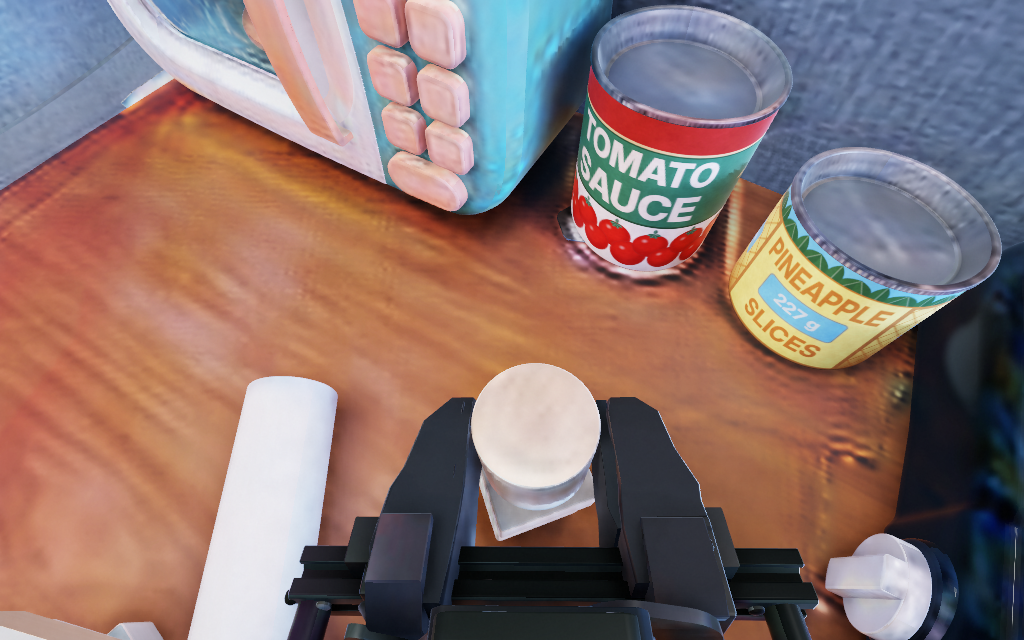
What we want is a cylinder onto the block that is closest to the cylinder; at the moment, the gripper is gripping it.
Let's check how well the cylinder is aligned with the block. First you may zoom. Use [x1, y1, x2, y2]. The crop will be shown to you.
[410, 320, 630, 540]
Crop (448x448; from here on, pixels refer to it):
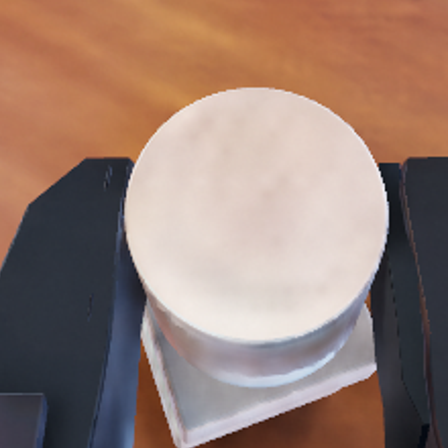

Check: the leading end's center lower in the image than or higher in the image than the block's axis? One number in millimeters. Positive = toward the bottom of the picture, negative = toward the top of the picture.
0

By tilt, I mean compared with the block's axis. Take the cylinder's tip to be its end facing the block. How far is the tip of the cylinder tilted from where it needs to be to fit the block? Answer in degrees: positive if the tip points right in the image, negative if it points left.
+4°
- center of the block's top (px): (252, 295)
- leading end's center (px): (255, 274)
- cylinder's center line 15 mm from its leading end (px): (255, 242)
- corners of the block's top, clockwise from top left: (121, 236), (312, 172), (391, 358), (184, 436)
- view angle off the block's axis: 14 degrees
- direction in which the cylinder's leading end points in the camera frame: [0.04, 0.50, 0.87]
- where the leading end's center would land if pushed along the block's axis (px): (250, 293)
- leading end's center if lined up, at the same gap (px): (257, 276)
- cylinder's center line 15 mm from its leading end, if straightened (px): (263, 242)
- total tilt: 4 degrees
